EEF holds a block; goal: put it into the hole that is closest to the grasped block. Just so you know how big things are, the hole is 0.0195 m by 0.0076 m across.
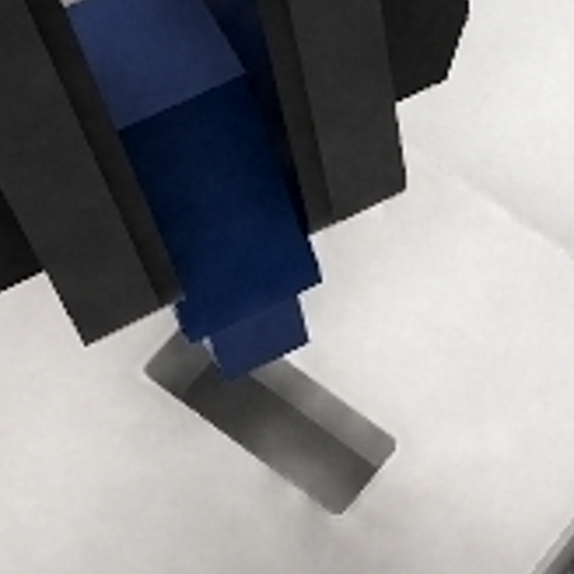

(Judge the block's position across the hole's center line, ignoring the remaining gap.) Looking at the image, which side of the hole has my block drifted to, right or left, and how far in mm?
Left, 1.3 mm
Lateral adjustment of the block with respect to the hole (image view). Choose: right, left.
Right
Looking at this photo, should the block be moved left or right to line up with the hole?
It should be moved right.
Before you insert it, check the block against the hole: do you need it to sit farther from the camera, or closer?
Closer
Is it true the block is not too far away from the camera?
No
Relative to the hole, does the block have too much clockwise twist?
Yes.
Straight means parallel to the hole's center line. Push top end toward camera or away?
toward
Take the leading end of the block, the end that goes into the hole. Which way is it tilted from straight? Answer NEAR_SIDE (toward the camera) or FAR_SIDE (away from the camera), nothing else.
NEAR_SIDE
